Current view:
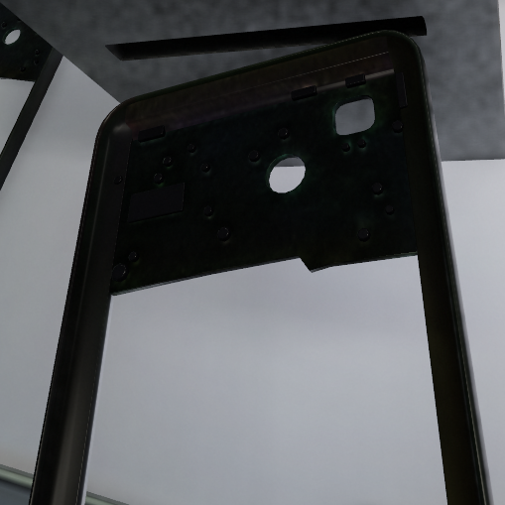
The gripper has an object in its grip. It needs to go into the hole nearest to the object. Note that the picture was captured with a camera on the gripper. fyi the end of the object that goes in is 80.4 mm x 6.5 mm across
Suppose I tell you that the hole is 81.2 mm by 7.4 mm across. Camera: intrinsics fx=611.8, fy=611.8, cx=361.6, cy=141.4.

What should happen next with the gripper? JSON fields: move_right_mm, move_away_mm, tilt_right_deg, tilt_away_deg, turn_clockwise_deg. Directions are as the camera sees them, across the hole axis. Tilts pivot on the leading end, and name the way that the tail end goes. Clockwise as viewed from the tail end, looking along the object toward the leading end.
{"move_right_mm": -0.1, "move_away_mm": 0.1, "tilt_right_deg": -6, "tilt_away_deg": 7, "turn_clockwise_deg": 5}
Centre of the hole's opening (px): (258, 40)
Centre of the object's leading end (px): (253, 72)
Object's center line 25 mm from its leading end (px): (251, 164)
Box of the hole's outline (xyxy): [103, 15, 428, 61]
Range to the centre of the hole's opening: 15.2 cm
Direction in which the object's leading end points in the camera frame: [-0.07, -0.85, 0.52]
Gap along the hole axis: 9.0 mm
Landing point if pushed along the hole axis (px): (259, 40)
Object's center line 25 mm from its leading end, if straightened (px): (237, 169)
